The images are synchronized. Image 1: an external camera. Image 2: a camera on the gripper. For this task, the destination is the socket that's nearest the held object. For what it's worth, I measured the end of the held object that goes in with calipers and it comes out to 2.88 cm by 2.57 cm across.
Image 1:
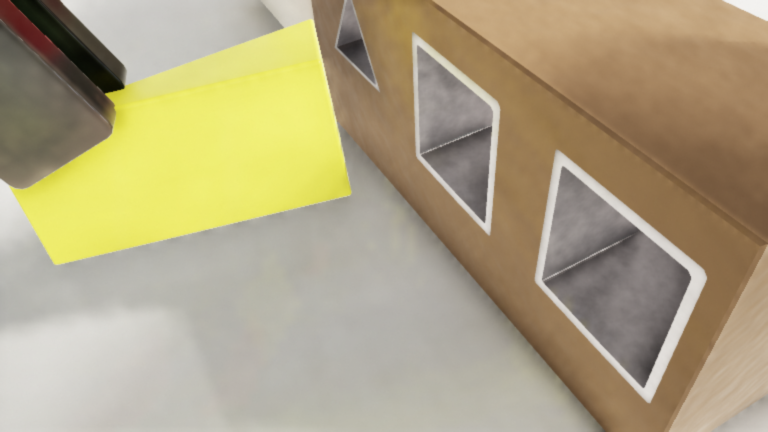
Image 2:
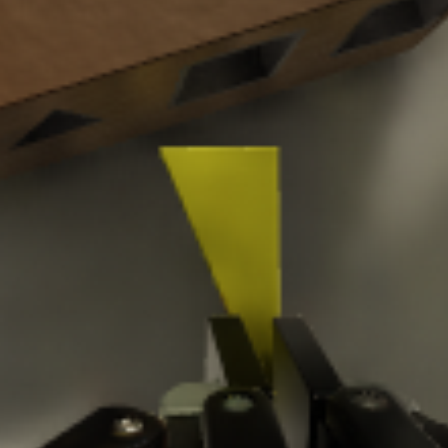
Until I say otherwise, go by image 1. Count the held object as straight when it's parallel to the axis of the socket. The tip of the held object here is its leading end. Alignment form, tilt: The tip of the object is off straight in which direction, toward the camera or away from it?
The tip is off straight by 17° toward the camera.
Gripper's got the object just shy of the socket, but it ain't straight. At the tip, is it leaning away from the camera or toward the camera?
Toward
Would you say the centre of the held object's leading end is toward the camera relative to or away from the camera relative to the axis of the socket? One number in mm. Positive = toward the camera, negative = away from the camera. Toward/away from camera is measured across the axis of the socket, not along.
-3.8
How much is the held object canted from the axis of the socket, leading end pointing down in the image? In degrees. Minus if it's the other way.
8
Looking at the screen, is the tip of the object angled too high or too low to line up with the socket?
Too low
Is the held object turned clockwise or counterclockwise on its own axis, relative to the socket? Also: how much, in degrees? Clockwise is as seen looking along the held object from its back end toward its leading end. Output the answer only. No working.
Counterclockwise, 12°
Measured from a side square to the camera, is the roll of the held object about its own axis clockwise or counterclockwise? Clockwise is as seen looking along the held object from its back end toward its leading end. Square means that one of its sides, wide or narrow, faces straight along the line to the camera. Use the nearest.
Clockwise
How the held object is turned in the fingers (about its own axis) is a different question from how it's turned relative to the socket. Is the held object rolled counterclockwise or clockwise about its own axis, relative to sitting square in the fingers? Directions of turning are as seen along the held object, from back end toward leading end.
Counterclockwise
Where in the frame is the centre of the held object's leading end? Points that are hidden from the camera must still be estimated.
(332, 105)
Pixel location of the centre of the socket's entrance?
(451, 135)
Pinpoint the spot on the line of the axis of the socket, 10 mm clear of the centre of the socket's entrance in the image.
(410, 152)
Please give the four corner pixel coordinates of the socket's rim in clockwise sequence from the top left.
(416, 44), (493, 107), (485, 224), (419, 156)
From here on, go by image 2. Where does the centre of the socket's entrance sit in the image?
(232, 71)
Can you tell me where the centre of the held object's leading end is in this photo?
(219, 157)
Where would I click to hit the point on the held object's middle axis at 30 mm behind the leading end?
(219, 286)
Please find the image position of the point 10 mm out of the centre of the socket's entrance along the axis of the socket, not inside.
(245, 109)
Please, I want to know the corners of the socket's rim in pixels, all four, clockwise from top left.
(189, 66), (300, 32), (268, 76), (174, 105)
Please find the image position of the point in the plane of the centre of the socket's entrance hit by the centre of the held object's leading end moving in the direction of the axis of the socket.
(191, 74)
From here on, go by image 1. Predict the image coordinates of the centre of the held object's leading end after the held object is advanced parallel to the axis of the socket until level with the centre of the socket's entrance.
(420, 73)
